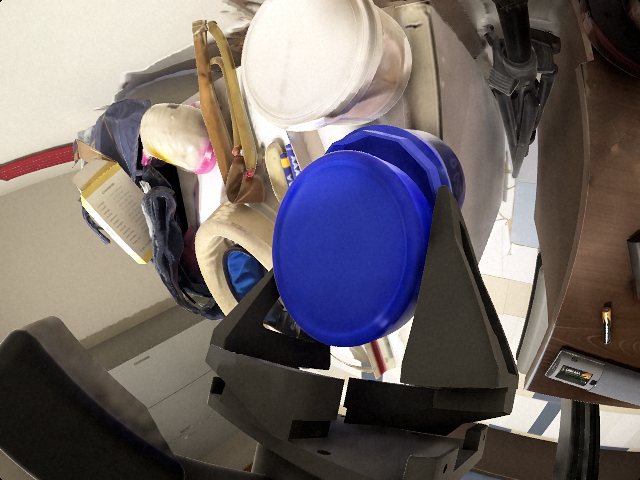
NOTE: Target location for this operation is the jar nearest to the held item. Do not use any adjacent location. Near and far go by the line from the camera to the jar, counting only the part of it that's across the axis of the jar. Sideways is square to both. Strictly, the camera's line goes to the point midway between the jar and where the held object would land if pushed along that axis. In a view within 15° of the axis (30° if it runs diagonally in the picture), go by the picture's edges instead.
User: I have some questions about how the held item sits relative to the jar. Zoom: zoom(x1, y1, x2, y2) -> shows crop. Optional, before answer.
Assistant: zoom(170, 20, 560, 410)
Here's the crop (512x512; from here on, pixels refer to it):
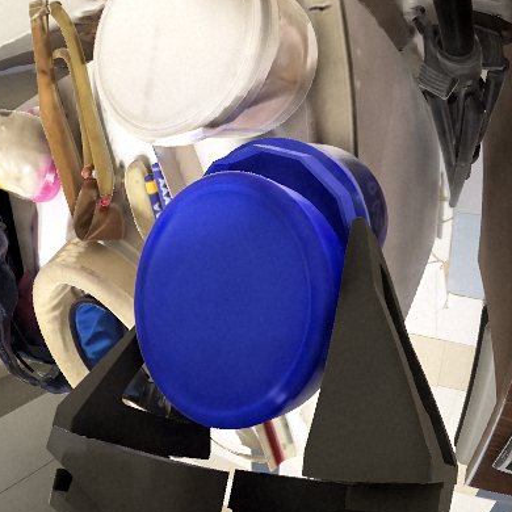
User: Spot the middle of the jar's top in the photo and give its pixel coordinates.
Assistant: (258, 243)
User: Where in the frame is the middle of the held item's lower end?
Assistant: (238, 300)
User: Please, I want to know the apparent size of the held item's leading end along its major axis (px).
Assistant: 238
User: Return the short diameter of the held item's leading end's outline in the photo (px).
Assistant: 189
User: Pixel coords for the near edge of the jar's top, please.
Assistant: (339, 196)
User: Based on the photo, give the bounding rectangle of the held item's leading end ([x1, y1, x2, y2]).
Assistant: [163, 182, 351, 420]
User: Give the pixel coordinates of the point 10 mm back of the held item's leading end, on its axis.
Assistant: (217, 300)
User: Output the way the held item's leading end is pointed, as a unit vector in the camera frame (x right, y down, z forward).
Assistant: [0.71, 0.04, 0.71]
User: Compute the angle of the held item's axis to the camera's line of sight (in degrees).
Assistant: 38
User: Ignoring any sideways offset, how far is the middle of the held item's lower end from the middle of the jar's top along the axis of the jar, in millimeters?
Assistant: 21.6 mm
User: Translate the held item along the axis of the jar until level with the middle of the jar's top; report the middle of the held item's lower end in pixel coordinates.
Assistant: (270, 280)
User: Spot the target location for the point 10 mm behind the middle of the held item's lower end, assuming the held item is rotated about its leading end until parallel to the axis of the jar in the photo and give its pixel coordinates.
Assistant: (220, 312)
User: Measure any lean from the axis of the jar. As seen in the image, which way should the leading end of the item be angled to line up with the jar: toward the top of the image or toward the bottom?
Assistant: top
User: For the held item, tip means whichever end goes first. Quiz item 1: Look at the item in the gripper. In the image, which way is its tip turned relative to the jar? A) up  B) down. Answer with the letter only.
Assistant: B
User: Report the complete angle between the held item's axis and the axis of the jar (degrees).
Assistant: 21
